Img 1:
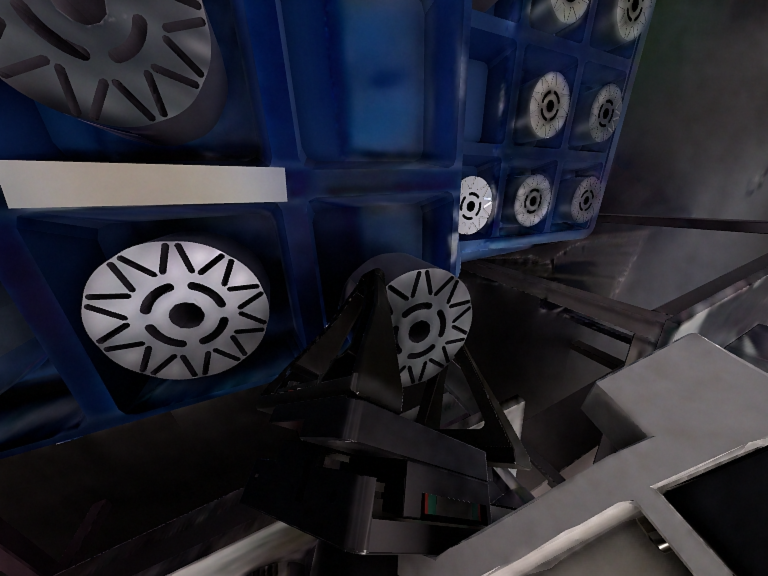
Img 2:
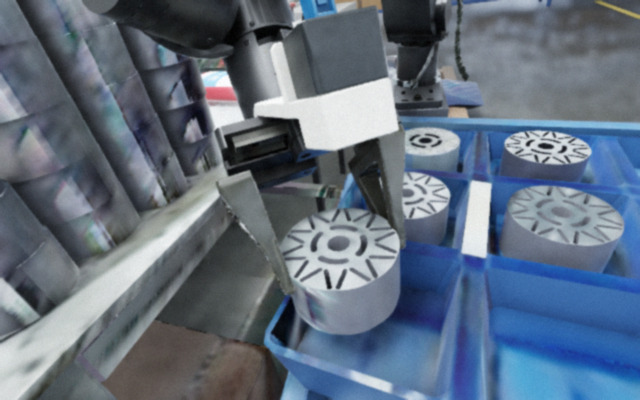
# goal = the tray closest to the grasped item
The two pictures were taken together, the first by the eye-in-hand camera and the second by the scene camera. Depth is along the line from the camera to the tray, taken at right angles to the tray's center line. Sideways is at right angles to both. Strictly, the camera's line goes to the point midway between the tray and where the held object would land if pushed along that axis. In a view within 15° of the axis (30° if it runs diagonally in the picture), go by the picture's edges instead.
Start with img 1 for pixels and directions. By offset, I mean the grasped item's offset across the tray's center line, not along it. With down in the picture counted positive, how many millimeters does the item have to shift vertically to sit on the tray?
-16 mm
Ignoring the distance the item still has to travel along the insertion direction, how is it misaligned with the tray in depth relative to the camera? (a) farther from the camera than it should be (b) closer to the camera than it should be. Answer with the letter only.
a
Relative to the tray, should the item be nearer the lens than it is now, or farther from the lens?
Nearer
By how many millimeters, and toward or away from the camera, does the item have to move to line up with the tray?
12 mm toward the camera.
